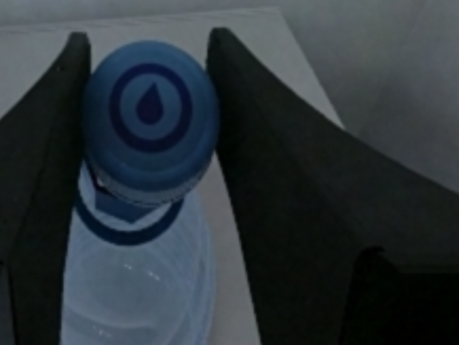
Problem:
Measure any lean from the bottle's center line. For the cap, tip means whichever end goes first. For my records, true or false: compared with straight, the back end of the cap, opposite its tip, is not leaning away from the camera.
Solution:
True
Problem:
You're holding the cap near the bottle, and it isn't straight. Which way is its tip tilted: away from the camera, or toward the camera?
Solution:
away
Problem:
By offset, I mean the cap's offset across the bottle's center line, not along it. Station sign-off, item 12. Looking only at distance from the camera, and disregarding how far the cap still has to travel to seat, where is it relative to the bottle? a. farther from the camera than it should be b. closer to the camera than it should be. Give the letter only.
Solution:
b
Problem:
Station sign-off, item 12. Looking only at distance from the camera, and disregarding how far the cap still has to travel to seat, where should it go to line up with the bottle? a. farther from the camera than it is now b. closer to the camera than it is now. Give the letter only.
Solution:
a
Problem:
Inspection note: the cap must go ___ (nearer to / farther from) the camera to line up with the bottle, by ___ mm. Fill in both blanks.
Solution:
Farther from, 3 mm
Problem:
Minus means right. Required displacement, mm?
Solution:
5 mm
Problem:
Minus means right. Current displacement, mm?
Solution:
-5 mm
